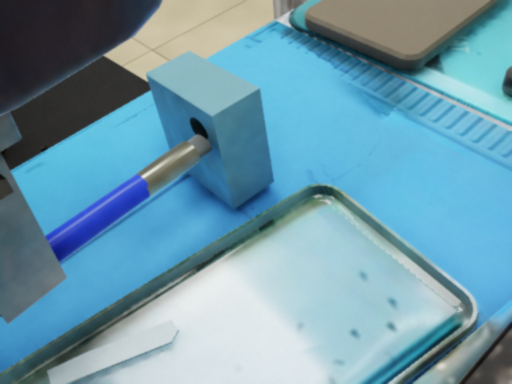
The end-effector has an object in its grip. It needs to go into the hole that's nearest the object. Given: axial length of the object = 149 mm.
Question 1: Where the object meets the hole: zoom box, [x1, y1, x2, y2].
[130, 80, 250, 200]
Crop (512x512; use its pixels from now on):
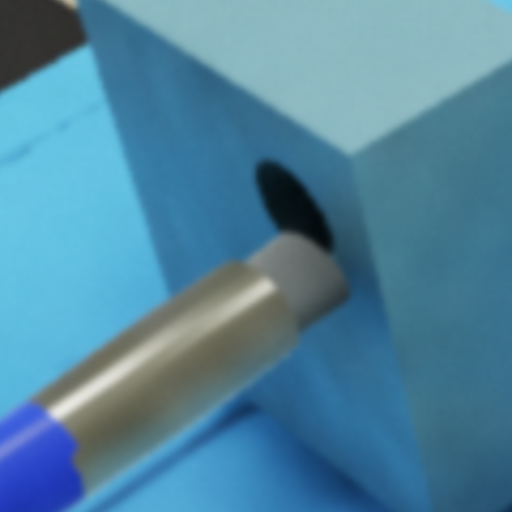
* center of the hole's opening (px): (295, 214)
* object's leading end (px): (314, 268)
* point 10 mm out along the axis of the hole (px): (196, 273)
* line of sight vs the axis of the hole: 68.0 deg
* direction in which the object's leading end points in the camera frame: [0.67, -0.55, 0.49]
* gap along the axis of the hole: 1.8 mm
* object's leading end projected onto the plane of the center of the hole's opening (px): (332, 257)
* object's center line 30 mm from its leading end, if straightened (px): (1, 458)
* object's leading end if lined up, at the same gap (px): (277, 225)
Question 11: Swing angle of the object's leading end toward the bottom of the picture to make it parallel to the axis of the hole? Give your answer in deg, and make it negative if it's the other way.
3.3
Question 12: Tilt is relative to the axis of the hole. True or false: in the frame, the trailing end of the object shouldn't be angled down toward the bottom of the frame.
True
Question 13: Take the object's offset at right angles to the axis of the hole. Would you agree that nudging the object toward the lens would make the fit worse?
Yes
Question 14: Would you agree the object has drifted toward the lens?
Yes
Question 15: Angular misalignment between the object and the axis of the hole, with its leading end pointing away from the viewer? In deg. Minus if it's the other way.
6.3
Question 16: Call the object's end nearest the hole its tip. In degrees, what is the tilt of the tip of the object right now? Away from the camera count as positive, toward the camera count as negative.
+6.3°
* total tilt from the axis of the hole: 7.1 deg
